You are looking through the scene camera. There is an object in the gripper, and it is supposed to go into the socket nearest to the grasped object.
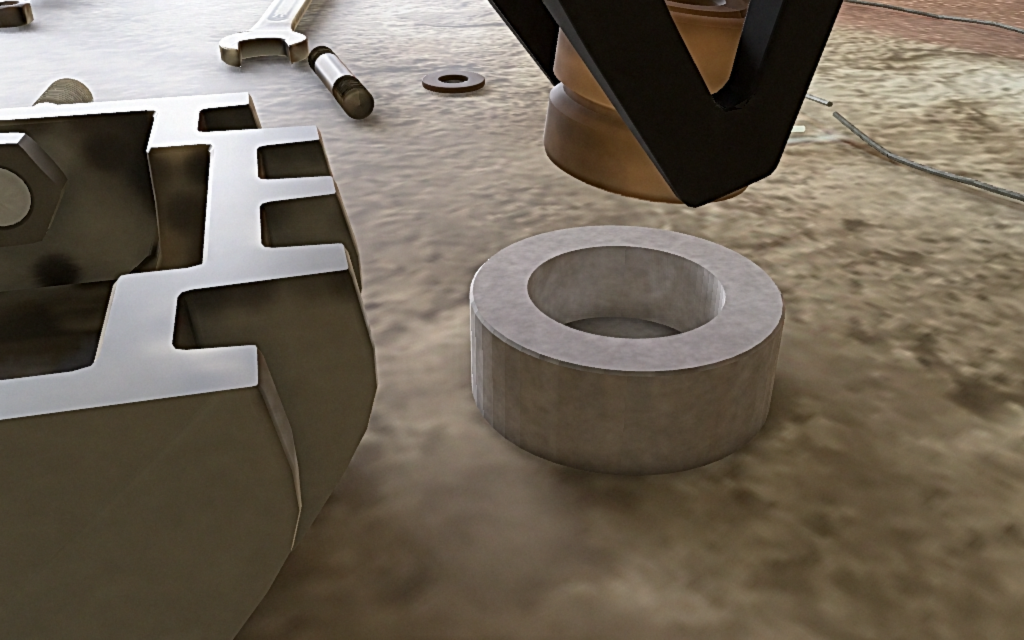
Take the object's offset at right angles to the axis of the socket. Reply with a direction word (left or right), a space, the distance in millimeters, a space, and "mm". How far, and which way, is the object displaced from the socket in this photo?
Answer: right 1.9 mm

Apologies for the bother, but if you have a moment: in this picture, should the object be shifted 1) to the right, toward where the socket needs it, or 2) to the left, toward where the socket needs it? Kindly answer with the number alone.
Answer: 2

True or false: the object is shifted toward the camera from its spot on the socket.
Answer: True

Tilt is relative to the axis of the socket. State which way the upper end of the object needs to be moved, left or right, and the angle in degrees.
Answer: Left, 7 degrees
